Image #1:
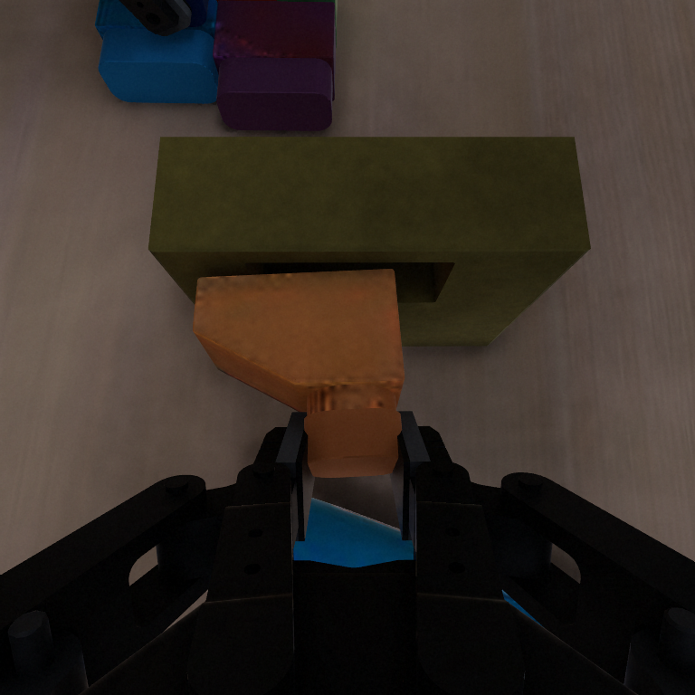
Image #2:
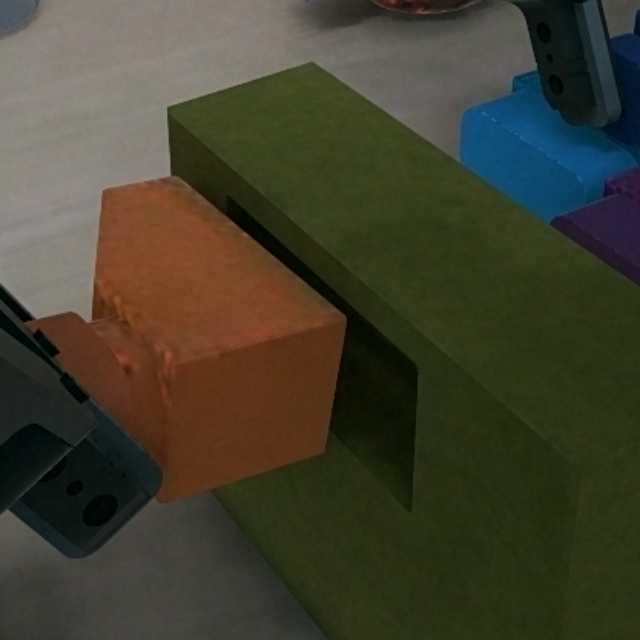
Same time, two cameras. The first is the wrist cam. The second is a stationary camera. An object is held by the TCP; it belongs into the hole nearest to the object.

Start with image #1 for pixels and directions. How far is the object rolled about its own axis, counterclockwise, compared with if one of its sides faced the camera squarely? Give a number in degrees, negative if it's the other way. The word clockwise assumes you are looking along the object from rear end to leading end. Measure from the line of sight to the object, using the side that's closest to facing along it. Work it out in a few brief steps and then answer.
Across its leading end, its midline runs from (209, 301) to (390, 293)
Square to the camera, that would run from (208, 297) to (389, 297)
So it's rolled about 5° counterclockwise
Answer: 5

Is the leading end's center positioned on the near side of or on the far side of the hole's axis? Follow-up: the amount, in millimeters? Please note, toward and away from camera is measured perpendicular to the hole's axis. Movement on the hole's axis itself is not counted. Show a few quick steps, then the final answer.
Image #1: leading end at (300, 297), hole at (349, 284)
Image #2: leading end at (247, 305), hole at (313, 344)
Let g be the gap along the axis, d the offset away from image #1's camera, and s the offset to the right in image #1
s ≈ -16.5 mm
In image #1 it looks 4.2 mm out along the axis: 0.92 g + 0.38 d + 0.02 s = 4.2
In image #2 it looks -12.1 mm across the axis (down is positive): 0.69 d + 0.73 s = -12.1
Solving: g = 5.0 mm, d = -0.1 mm
Answer: Near side, 0.1 mm

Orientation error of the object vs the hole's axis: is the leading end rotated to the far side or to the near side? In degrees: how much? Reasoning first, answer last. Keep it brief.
Leading end at (300, 297)
30 mm back along its center line: (301, 381)
If it were straight, that would be at (298, 385)
The difference has a component of 3.2 px to the near side
At about 0.63 px/mm, that's 3.2 / 0.63 = 5.1 mm
Its rear end leans asin(5.1 / 30) = 10° that way, so its leading end points to the far side
Answer: Far side, 10°

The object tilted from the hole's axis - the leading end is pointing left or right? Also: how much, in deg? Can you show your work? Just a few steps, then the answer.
Leading end at (300, 297)
30 mm back along its center line: (301, 381)
If it were straight, that would be at (298, 385)
The difference has a component of 3.3 px right
At about 3.18 px/mm, that's 3.3 / 3.18 = 1.0 mm
Its rear end leans asin(1.0 / 30) = 2° that way, so its leading end points left
Answer: Left, 2°
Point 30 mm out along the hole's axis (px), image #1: (350, 370)
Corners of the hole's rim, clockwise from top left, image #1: (243, 262), (455, 262), (435, 302), (262, 303)
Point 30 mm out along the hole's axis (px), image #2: (179, 397)
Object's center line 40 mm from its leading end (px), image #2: (74, 349)
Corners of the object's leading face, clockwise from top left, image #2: (177, 173), (350, 316), (326, 454), (165, 296)
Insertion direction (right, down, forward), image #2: [0.89, -0.28, 0.36]
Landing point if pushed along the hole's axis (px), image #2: (268, 297)
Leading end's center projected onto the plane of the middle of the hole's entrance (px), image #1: (300, 284)

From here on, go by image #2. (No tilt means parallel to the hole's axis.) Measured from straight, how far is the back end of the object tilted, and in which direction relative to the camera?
8°, toward the camera

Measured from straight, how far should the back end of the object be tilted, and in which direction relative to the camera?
8°, away from the camera
